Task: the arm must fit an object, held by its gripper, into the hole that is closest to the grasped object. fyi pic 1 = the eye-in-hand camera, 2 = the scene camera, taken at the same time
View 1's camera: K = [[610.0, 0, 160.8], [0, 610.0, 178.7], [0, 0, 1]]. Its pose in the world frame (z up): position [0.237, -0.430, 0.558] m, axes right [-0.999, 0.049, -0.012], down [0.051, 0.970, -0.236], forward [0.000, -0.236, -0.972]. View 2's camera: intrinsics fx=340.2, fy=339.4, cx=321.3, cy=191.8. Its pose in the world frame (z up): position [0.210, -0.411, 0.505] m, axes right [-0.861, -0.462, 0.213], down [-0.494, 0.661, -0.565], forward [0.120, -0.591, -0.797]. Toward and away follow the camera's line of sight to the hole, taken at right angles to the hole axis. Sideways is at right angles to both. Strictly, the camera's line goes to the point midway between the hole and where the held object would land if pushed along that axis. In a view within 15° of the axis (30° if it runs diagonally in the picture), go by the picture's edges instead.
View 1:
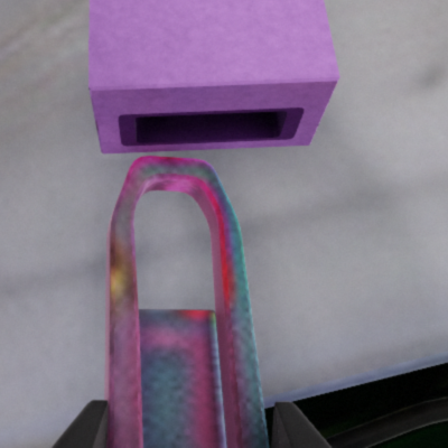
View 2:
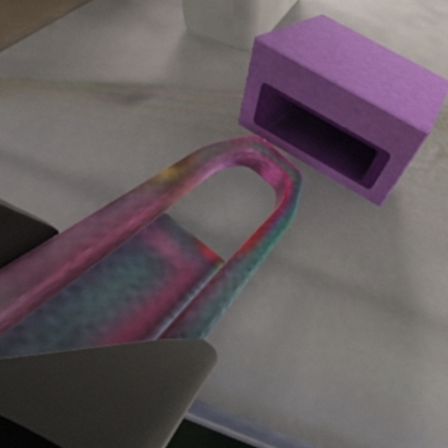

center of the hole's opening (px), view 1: x=209, y=127
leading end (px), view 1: x=169, y=163
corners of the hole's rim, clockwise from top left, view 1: x=134, y=117, x=288, y=110, x=279, y=137, x=136, y=143
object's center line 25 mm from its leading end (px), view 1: x=176, y=280
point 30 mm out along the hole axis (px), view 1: x=223, y=280
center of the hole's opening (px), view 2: x=317, y=137
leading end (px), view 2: x=276, y=161
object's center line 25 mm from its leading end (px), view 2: x=215, y=217
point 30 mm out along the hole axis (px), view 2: x=245, y=208
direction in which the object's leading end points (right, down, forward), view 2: [0.41, -0.53, 0.75]
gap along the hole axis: 1.1 mm
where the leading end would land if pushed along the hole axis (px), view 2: x=278, y=159
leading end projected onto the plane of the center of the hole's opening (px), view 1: x=169, y=159

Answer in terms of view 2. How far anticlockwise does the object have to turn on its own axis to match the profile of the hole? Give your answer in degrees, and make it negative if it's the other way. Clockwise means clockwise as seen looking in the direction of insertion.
12.8

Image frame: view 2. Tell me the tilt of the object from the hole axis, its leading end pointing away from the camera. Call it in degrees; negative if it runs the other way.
-0.1

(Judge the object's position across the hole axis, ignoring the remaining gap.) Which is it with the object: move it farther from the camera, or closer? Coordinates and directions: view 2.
Move it closer to the camera, 14.1 mm.

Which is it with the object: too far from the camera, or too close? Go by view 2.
Too far from the camera, 14.1 mm.

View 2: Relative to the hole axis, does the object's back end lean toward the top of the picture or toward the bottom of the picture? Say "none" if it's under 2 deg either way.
none

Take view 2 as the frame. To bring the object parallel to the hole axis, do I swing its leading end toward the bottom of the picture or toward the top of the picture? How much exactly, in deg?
0.1 deg down

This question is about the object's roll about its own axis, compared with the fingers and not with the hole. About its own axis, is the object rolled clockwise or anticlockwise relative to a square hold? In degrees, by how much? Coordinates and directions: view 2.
14.9 deg clockwise
